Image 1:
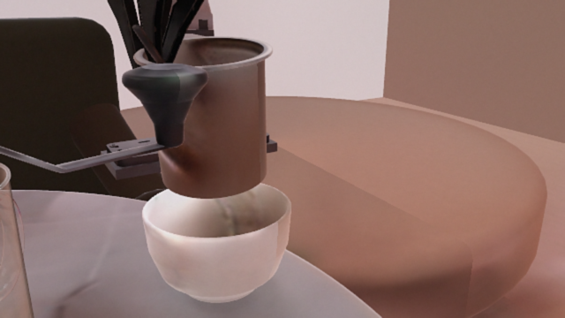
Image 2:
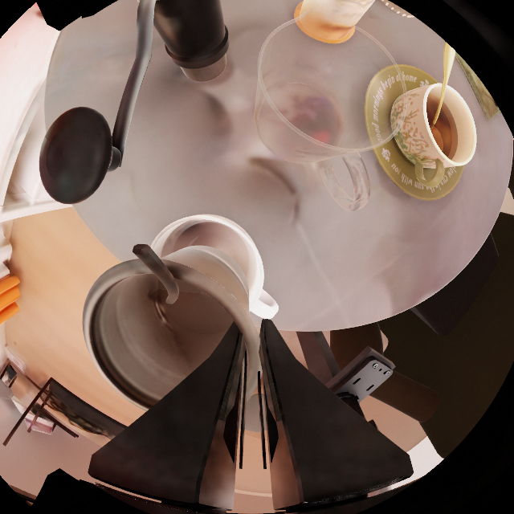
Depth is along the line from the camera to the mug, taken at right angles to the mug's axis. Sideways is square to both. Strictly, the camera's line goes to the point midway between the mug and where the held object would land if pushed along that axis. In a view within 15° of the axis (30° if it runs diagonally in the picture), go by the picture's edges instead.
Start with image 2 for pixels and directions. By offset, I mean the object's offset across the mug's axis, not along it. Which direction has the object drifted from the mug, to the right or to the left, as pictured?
It has drifted to the right.
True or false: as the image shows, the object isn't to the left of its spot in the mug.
True
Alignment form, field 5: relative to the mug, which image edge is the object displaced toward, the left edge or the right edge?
Right edge
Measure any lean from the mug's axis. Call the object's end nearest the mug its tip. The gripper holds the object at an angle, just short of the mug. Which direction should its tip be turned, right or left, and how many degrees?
Left, 4 degrees
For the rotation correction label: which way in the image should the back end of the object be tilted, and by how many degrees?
Right, 4°
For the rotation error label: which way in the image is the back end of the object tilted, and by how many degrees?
Left, 4°
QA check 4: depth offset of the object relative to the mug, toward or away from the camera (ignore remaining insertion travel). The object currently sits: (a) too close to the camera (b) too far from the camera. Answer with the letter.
b
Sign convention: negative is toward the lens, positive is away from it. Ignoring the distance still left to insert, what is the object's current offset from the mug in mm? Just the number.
2
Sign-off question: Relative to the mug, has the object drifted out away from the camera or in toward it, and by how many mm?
Out away from the camera, 2 mm
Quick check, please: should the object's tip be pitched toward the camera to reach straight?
Yes
